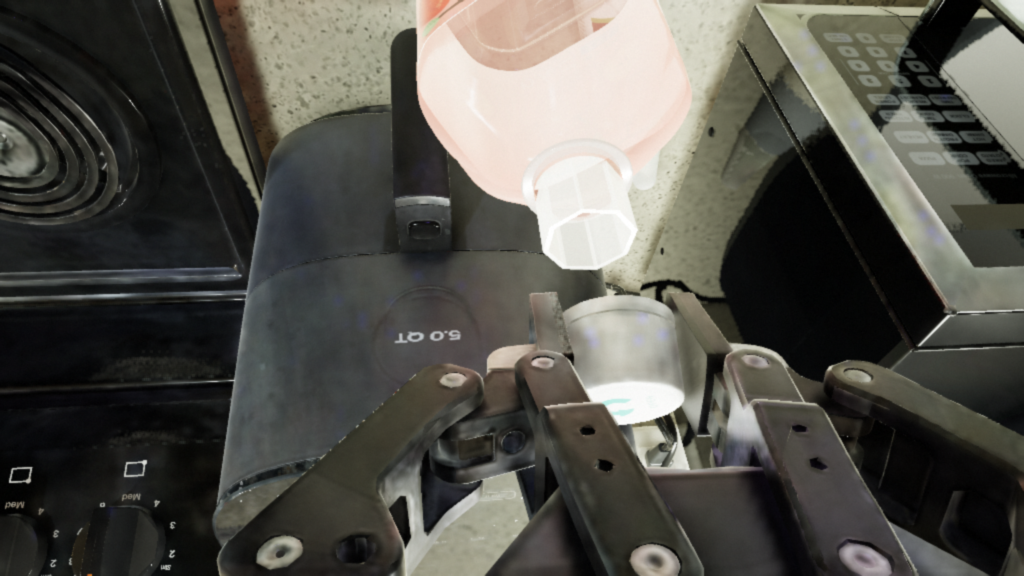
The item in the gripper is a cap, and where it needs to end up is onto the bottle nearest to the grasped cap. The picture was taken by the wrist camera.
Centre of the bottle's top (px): (589, 241)
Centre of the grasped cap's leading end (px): (613, 323)
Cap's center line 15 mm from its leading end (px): (620, 375)
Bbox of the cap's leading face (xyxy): [555, 293, 673, 349]
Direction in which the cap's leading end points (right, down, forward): [-0.02, -0.86, 0.52]
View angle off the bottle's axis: 50°
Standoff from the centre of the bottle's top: 0.021 m
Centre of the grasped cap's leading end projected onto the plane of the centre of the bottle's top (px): (599, 262)
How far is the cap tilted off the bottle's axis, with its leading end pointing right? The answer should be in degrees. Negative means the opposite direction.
+6
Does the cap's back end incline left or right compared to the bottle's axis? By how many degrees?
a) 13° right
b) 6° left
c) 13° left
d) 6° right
b
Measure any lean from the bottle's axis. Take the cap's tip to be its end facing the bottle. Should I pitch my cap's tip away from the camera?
Yes.
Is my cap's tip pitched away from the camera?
No.
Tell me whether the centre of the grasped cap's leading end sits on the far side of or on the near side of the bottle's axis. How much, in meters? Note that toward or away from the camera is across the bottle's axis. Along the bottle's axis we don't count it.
Far side, 0.010 m
